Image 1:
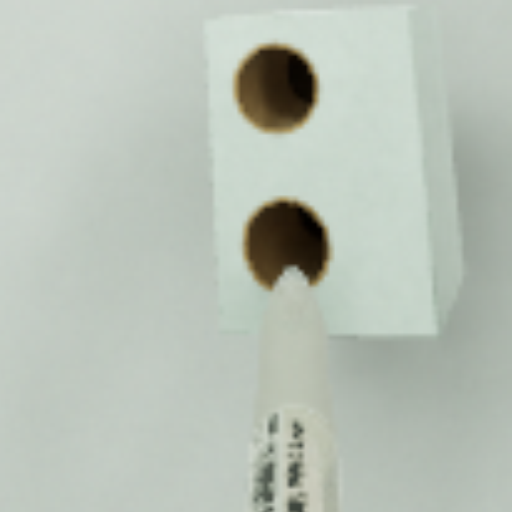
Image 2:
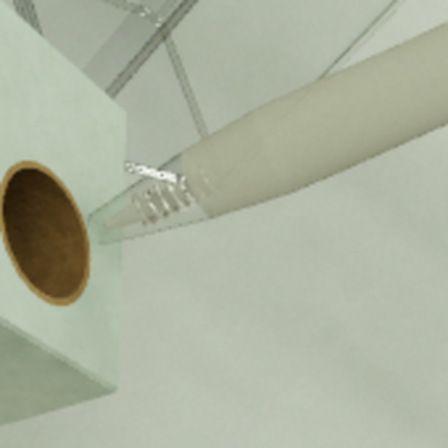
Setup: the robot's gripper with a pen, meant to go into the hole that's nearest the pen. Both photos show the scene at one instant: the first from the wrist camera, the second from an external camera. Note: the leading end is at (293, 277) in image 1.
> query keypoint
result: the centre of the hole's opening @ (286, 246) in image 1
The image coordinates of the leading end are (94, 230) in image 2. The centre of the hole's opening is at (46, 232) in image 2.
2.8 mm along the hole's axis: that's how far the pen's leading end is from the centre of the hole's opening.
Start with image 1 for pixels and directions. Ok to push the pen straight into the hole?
Not yet. Tilt the pen's rear end 13° left and 7° toward the top of the picture, pivoting on its leading end. Shift the pen 1.8 mm left and 4.3 mm toward the top of the picture. Then slide it straight in.

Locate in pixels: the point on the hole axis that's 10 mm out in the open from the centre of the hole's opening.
(271, 259)

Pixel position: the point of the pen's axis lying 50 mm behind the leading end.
(294, 425)

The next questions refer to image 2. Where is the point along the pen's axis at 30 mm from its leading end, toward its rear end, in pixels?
(350, 116)

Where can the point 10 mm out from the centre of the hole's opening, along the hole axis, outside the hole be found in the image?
(128, 205)

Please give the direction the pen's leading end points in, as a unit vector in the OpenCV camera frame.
[-0.91, 0.40, 0.06]

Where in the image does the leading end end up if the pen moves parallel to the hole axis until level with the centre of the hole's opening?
(71, 238)

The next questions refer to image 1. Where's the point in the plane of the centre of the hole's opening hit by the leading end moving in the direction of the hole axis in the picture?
(296, 274)

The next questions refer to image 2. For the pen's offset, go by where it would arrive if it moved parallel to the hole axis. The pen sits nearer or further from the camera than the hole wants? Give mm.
Further, 4.4 mm.

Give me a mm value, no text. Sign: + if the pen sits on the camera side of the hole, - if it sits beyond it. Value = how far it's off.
-4.4
